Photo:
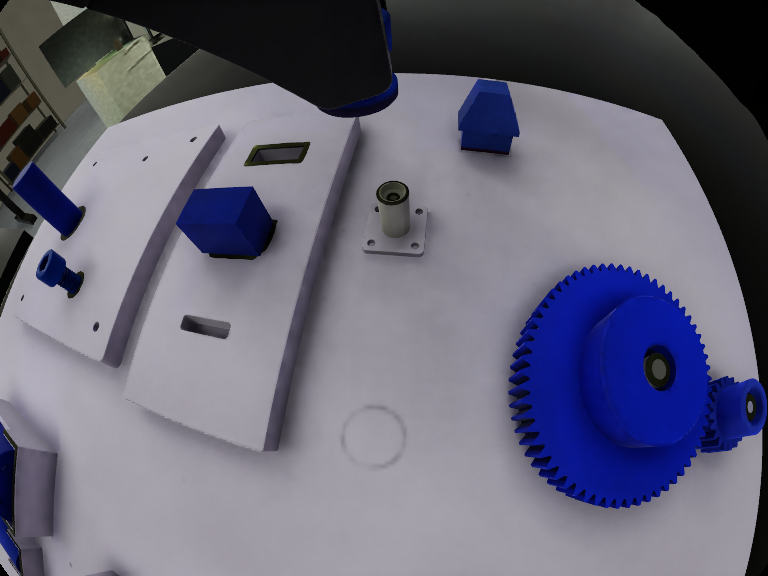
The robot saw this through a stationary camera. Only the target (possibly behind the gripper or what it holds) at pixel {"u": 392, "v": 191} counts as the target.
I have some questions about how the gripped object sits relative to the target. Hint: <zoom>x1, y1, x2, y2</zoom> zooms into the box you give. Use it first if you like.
<zoom>210, 20, 490, 300</zoom>
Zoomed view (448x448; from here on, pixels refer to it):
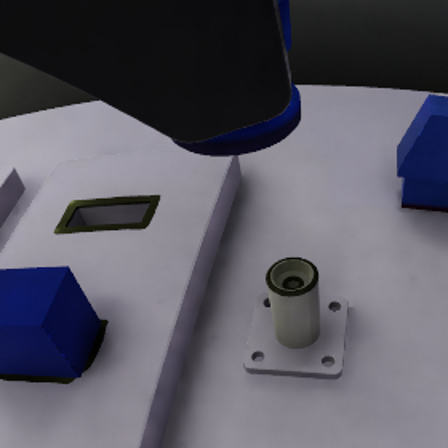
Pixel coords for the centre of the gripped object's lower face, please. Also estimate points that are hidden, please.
[234, 122]
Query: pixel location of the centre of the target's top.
[291, 274]
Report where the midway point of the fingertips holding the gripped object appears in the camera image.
[234, 80]
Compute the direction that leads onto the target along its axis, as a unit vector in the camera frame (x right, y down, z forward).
[0.09, 0.44, 0.89]
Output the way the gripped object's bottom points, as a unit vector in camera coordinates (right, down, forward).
[0.08, 0.43, 0.90]
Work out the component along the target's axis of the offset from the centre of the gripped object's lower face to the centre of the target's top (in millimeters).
31.8
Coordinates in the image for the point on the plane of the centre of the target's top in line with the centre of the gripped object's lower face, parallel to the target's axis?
[265, 305]
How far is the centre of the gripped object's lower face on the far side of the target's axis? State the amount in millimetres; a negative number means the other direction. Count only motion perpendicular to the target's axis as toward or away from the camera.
-5.8
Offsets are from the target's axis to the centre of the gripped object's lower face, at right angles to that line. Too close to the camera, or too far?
Too close.
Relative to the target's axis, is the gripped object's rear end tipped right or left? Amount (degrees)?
1° right
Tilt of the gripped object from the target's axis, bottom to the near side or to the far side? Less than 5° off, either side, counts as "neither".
neither
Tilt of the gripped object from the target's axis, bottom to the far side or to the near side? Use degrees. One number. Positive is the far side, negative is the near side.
1
